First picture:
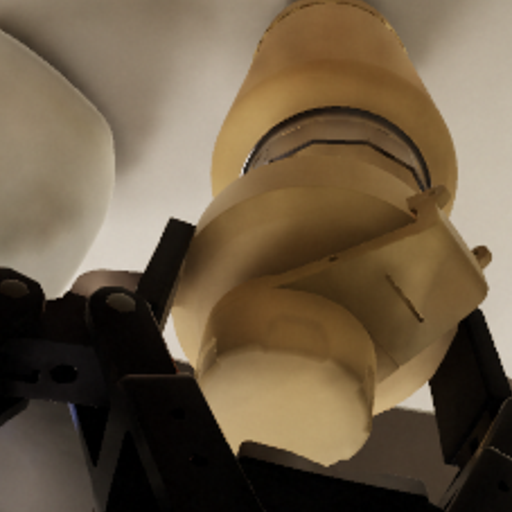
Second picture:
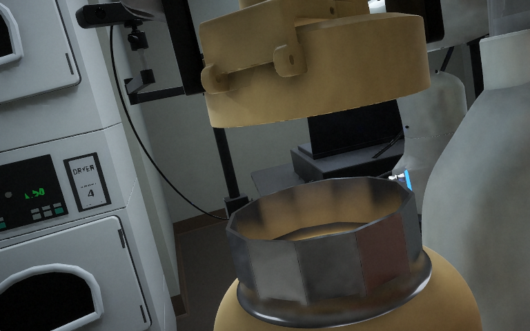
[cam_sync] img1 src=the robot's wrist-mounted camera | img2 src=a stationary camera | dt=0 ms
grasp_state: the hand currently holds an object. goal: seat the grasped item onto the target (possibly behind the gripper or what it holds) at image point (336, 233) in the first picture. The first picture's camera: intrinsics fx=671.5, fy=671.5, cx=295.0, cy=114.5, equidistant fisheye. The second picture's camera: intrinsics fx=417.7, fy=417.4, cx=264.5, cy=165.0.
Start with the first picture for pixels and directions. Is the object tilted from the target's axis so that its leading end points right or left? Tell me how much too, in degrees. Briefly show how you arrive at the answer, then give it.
Leading end at (317, 277)
30 mm back along its center line: (312, 344)
If it were straight, that would be at (316, 345)
The difference has a component of 3.2 px left
At about 4.47 px/mm, that's 3.2 / 4.47 = 0.7 mm
Its rear end leans asin(0.7 / 30) = 1° that way, so its leading end points right
Answer: 1° right
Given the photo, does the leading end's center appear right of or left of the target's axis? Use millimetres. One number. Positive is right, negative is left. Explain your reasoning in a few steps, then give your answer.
Leading end at (317, 277), target at (336, 233)
Gap along the axis ≈ 32.4 mm
Pushed straight on, it lands at (318, 223)
Its miss has a component of 17.7 px left
Scale that way ≈ 3.25 px/mm
Offset = 17.7 / 3.25 = 5.4 mm
Answer: -5.4
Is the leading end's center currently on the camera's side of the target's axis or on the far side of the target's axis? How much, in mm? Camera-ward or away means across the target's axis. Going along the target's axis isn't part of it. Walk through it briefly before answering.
The first picture: leading end at (317, 277), target at (336, 233)
The second picture: leading end at (316, 105), target at (315, 203)
Let g be the gap along the axis, d the offset away from the first picture's camera, and s the offset to the right in the first picture
s ≈ -5.4 mm
In the first picture it looks 11.4 mm out along the axis: 0.46 g + 0.89 d + 0.03 s = 11.4
In the second picture it looks 30.9 mm out along the axis: 0.96 g + 0.25 d - 0.16 s = 30.9
Solving: g = 32.2 mm, d = -3.7 mm
Answer: 3.7 mm to the camera's side
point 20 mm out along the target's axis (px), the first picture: (337, 266)
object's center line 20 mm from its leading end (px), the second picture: (306, 42)
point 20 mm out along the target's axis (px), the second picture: (304, 146)
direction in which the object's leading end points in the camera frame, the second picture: [0.19, 0.96, 0.19]
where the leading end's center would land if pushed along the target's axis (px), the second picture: (335, 200)
